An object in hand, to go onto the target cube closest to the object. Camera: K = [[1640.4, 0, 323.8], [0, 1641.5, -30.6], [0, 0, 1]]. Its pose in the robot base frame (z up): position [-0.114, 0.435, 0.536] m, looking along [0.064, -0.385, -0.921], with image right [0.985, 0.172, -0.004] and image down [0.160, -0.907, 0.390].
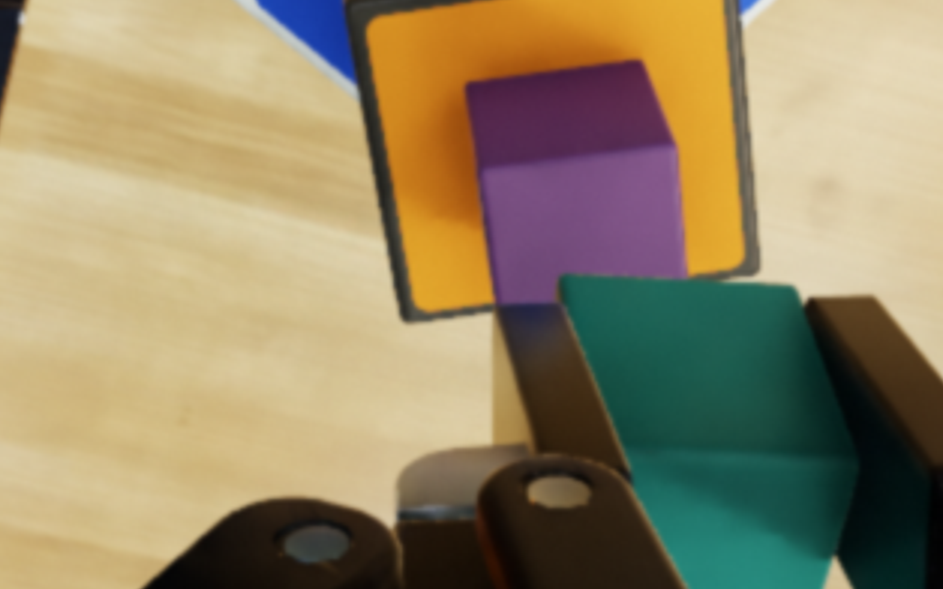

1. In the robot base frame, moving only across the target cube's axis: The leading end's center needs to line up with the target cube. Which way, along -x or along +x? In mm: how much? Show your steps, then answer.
Move right ≈ -4.2 mm, along [0.89, 0.45, 0.00]
Move to the far side ≈ 4.9 mm, along [0.45, -0.89, 0.00]
x: -4.2 × 0.89 + 4.9 × 0.45 = -1.5 mm
Answer: -x, 1.5 mm

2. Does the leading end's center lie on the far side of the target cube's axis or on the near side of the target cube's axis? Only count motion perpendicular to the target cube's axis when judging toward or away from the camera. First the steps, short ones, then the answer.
Leading end at (658, 365), target cube at (586, 243)
Gap along the axis ≈ 33.5 mm
Pushed straight on, it lands at (609, 203)
Its miss has a component of 32.8 px to the near side
Scale that way ≈ 6.74 px/mm
Offset = 32.8 / 6.74 = 4.9 mm
Answer: near side

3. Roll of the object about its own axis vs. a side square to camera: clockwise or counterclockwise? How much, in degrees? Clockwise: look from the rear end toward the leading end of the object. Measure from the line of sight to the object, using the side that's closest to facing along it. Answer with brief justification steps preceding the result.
Across its leading end, its midline runs from (542, 360) to (774, 371)
Square to the camera, that would run from (543, 389) to (775, 341)
So it's rolled about 19° clockwise
Answer: clockwise, 19°

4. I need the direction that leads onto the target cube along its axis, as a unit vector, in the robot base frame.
[0.00, 0.00, -1.00]

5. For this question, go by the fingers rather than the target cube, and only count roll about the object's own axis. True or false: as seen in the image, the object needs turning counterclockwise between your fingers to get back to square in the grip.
True

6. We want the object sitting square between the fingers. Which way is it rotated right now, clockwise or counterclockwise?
Right now it's rotated clockwise, by 5°.

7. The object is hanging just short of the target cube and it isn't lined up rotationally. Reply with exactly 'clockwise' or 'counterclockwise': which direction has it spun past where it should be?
clockwise

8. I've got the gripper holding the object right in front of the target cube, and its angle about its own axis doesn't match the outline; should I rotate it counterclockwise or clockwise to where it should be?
Rotate it 12° counterclockwise.

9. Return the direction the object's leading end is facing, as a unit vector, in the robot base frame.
[-0.02, 0.11, -0.99]

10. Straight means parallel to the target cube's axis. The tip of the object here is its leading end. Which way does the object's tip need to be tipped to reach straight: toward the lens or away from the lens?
Away from the lens, by 6°.

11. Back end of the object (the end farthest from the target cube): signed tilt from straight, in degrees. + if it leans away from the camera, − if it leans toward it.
6°

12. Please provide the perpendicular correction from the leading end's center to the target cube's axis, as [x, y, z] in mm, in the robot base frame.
[-1.5, -6.2, 0.0]

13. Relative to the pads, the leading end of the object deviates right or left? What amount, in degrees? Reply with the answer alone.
0°

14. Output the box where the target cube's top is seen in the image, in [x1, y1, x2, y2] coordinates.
[476, 143, 692, 337]

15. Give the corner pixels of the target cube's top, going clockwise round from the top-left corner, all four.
(476, 169), (679, 143), (692, 313), (498, 337)

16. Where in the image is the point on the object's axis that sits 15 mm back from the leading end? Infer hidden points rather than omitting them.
(684, 471)

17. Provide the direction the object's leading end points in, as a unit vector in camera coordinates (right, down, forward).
[0.01, -0.49, 0.87]

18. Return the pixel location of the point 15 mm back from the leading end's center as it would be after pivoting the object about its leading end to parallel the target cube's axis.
(686, 458)

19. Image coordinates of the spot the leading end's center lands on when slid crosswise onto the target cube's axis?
(630, 410)

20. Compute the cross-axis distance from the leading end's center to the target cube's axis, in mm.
6.4 mm
